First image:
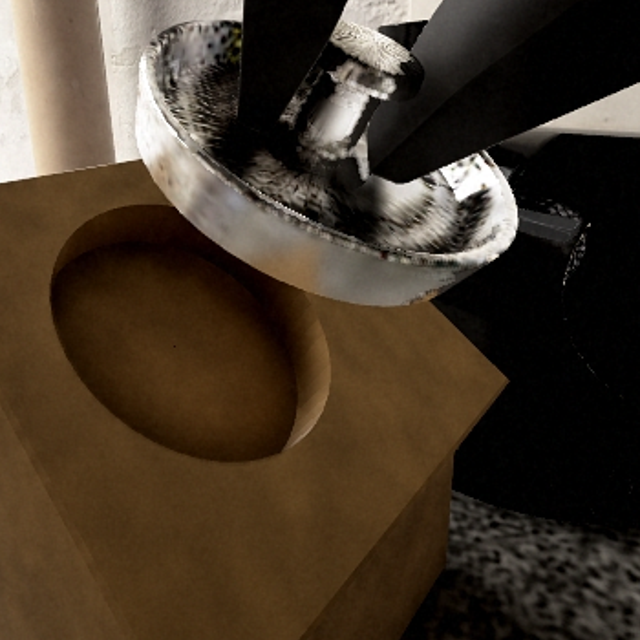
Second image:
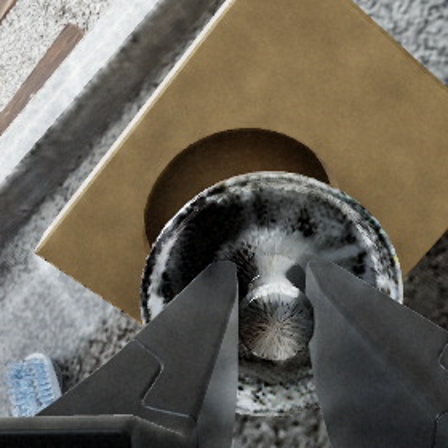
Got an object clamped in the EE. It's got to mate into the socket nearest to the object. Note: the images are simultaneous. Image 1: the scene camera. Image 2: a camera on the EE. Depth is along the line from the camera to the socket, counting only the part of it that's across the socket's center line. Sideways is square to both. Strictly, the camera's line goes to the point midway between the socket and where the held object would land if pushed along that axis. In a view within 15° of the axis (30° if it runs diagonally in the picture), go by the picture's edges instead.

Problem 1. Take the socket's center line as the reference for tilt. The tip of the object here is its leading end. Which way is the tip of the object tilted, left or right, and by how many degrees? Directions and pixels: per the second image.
Right, 5 degrees

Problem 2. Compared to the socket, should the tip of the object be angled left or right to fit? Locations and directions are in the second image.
Left.
